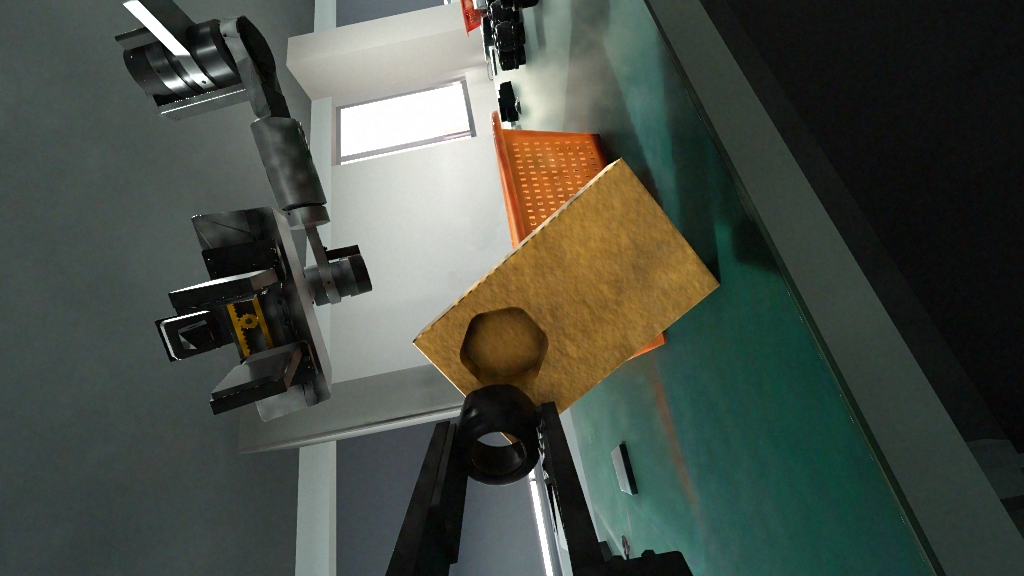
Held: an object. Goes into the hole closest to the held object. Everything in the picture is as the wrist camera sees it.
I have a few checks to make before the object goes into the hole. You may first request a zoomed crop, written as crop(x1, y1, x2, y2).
crop(340, 240, 670, 570)
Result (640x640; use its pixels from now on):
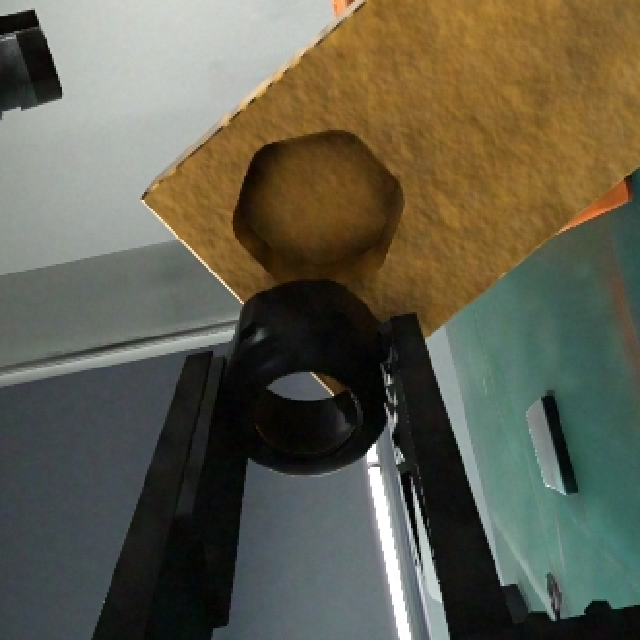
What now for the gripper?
Swing the object's back end 5° toward the viewer, pivoting on its leading end. Shift the object 2.4 mm to the right and 31.7 mm toward the viewer. Then slide it straight in.
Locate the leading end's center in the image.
(307, 344)
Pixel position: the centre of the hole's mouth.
(318, 212)
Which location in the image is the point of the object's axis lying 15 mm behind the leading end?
(306, 383)
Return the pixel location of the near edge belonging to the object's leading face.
(308, 277)
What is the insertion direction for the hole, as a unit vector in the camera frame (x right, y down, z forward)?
[-0.02, -0.18, 0.98]
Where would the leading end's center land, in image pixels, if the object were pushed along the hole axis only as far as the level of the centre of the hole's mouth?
(308, 323)
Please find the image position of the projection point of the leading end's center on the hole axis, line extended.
(318, 227)
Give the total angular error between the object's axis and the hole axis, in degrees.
5
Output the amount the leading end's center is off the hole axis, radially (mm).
31.8
